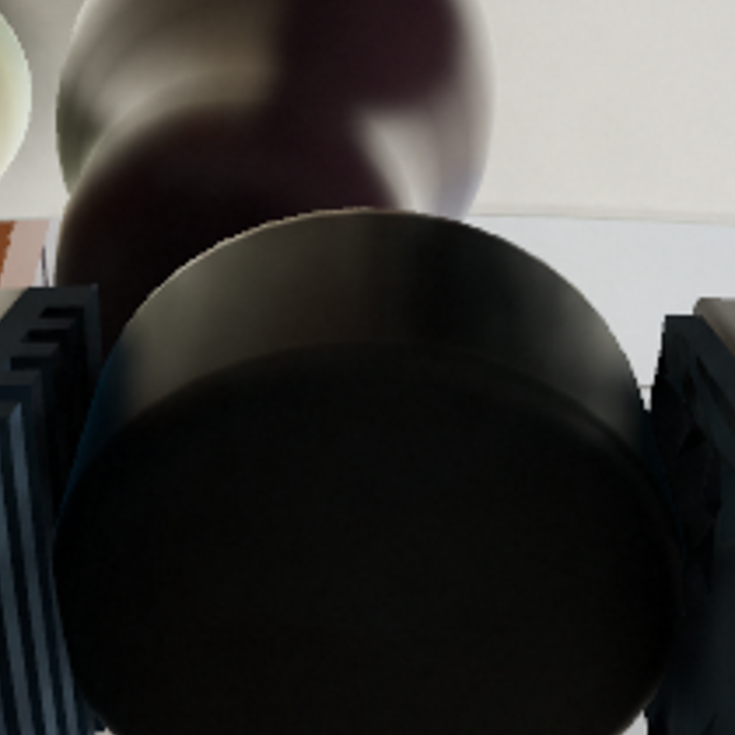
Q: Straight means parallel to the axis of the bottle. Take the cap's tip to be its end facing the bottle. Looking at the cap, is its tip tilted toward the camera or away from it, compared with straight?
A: toward
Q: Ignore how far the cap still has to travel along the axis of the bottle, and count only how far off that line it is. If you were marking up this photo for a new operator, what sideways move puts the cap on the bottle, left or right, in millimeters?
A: Left, 9.8 mm
